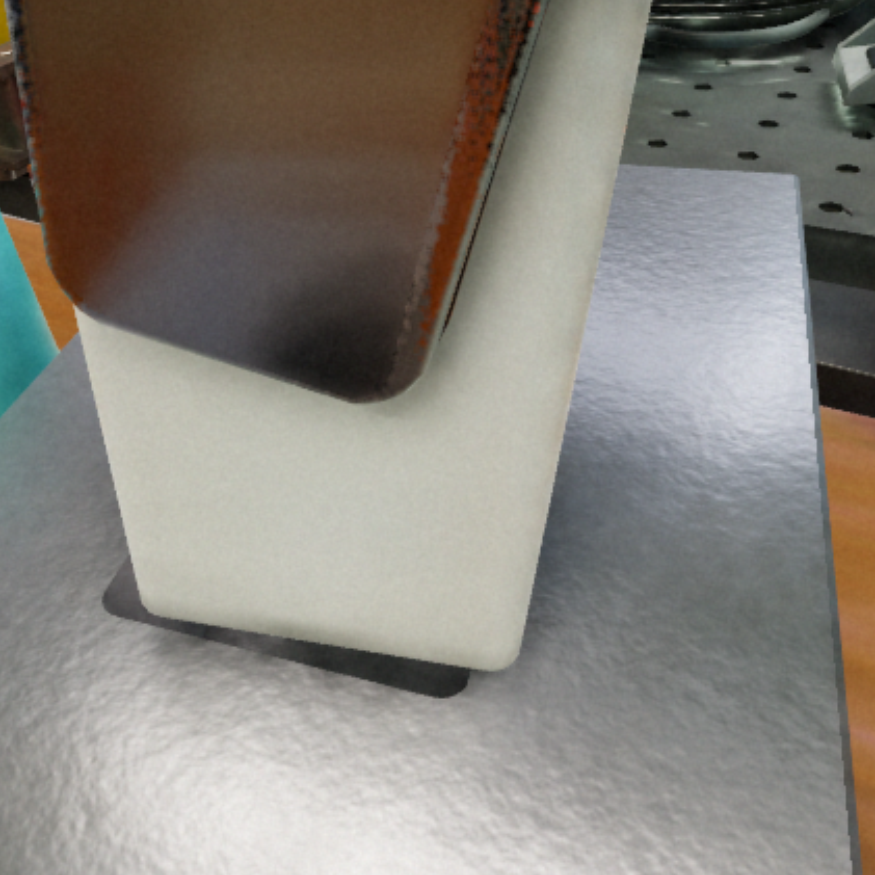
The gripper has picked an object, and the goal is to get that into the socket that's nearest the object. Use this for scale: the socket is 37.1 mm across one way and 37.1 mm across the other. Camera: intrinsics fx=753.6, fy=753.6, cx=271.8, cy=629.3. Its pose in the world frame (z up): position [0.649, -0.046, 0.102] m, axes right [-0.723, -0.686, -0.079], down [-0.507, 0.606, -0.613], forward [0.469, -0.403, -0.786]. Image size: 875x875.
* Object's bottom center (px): [352, 512]
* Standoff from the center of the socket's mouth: 0.27 cm
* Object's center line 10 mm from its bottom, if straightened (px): [353, 433]
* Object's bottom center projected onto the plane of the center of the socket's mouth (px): [352, 531]
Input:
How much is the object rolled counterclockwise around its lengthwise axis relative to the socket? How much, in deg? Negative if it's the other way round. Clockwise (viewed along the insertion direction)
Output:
5
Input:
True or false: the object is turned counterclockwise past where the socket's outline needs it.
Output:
True
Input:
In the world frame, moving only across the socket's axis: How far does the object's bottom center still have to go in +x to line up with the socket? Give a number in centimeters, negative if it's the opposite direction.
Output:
0.33
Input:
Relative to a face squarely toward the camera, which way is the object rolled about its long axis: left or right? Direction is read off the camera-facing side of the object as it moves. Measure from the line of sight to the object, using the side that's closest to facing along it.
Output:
Left
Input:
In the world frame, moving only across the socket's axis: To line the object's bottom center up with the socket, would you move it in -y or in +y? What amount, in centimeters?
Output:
+y, 0.06 cm
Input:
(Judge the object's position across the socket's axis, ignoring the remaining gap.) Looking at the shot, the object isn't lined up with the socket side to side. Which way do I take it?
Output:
Left
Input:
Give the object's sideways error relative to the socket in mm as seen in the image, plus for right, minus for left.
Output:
+2.9 mm
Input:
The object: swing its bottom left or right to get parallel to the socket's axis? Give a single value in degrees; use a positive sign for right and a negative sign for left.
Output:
0
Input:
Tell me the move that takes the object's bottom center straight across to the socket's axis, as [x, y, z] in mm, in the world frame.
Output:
[3.3, 0.6, 0.0]
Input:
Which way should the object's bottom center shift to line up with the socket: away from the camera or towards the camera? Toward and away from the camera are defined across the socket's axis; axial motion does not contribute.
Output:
Away
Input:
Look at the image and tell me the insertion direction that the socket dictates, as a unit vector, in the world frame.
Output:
[0.00, 0.00, -1.00]
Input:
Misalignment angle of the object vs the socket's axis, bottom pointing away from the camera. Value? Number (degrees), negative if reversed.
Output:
1
